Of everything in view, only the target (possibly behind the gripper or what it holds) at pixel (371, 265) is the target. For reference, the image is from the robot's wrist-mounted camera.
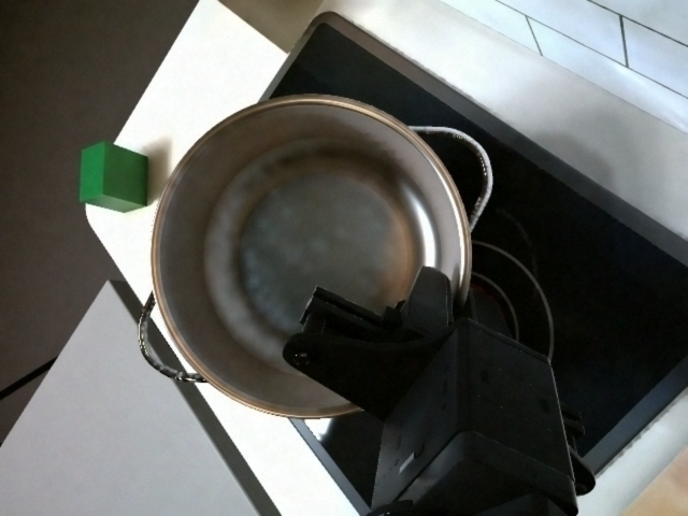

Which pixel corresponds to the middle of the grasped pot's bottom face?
(323,257)
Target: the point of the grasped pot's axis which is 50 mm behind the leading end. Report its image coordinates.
(307,256)
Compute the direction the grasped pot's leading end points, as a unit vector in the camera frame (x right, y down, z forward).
[0.08, 0.01, 1.00]
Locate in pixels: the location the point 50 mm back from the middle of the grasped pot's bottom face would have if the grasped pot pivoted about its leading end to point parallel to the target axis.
(252,239)
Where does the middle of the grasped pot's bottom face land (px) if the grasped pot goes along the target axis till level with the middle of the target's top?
(365,268)
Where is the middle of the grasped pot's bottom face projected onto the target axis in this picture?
(329,254)
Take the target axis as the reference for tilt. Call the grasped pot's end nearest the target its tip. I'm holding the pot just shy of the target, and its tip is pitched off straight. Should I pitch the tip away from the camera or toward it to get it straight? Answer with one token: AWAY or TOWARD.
TOWARD
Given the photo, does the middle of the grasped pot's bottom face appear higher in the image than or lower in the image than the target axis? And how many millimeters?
Lower, 2.4 mm
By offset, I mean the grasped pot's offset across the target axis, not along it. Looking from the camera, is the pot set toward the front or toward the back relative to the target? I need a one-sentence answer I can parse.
It is set toward the back.
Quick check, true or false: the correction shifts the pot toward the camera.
True
